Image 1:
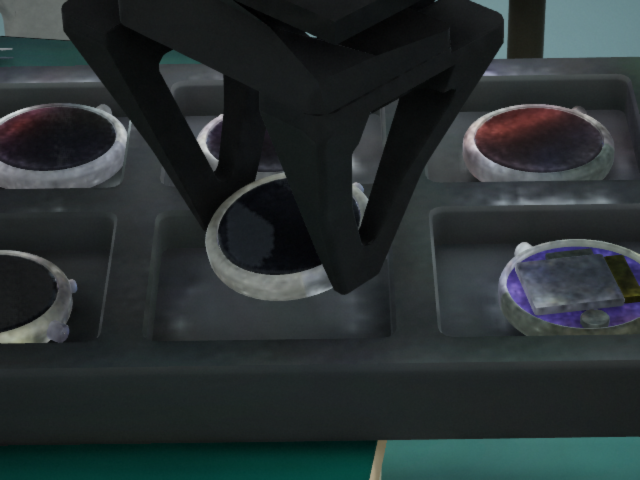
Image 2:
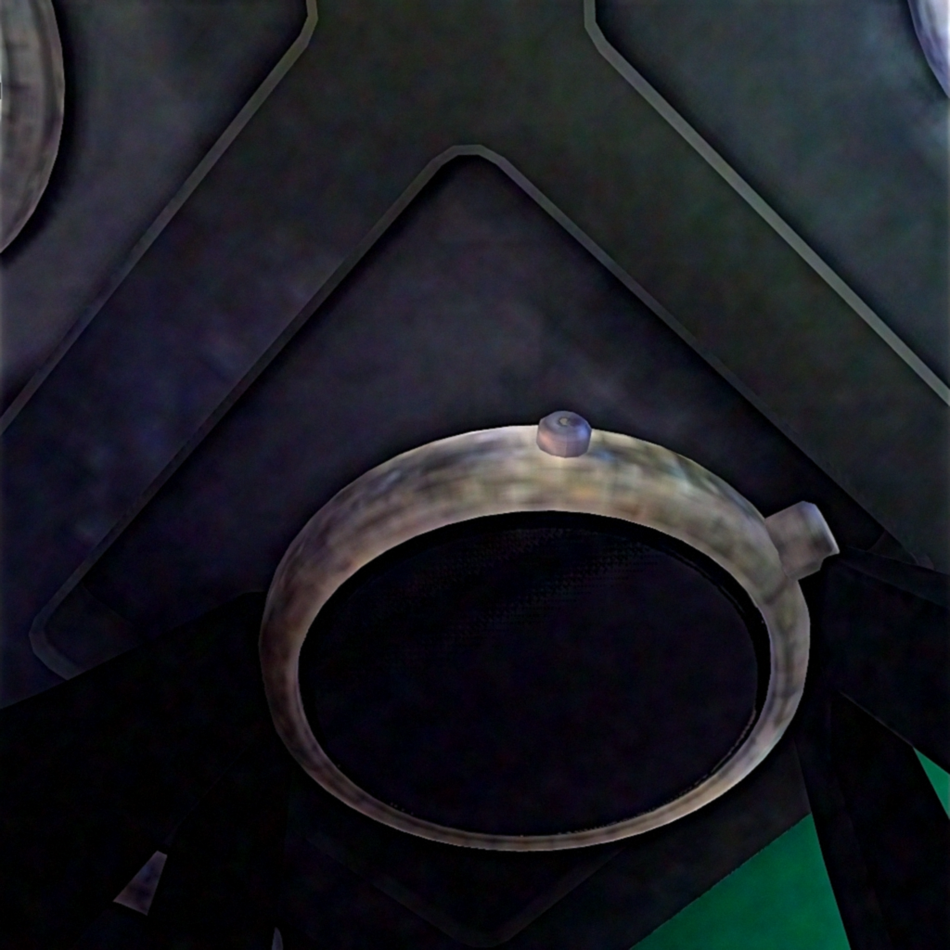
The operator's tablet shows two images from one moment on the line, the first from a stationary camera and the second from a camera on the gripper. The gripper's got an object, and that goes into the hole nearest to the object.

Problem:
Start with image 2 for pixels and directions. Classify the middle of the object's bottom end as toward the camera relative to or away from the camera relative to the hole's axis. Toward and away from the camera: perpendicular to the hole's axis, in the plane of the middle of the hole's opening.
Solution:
Toward

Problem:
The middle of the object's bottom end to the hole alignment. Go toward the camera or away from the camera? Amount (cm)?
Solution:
Away, 0.39 cm

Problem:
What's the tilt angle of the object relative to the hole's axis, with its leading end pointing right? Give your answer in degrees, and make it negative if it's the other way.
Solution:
-1

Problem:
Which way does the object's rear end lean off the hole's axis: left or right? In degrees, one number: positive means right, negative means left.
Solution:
1

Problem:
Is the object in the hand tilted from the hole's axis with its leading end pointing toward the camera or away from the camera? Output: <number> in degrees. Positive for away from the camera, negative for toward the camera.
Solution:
-12

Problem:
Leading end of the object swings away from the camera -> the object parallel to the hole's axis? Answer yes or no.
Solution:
Yes
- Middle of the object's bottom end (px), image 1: (293, 245)
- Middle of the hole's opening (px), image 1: (271, 271)
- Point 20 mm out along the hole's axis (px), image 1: (268, 208)
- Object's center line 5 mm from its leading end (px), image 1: (290, 232)
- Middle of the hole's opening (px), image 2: (476, 614)
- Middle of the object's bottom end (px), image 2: (530, 626)
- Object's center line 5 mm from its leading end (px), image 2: (532, 669)
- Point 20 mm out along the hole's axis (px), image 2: (474, 747)
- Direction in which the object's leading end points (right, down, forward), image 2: [-0.01, -0.60, 0.80]
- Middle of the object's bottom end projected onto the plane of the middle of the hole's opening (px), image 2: (526, 577)
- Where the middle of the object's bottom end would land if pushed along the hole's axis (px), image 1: (294, 272)

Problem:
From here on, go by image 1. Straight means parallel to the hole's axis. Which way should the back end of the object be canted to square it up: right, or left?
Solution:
It should be canted right.

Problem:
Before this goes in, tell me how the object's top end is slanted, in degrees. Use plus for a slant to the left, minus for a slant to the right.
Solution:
+9°
